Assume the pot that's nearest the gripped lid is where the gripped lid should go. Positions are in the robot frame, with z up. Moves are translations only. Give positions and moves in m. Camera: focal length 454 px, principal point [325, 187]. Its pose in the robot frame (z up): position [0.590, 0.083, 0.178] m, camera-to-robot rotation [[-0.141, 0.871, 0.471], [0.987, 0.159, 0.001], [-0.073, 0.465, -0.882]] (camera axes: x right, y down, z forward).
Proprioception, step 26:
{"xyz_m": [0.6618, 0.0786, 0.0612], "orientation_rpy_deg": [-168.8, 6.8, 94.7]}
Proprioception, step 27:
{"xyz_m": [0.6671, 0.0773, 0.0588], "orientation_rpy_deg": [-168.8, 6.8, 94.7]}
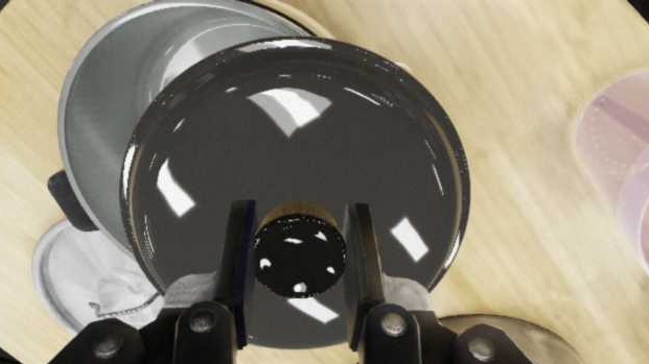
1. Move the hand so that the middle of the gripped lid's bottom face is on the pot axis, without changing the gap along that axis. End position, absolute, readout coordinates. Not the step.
[0.6638, 0.0433, 0.0588]

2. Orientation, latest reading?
[-168.8, 6.8, 94.7]

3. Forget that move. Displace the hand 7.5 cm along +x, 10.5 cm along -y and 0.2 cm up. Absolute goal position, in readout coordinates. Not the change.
[0.7421, -0.0277, 0.0608]
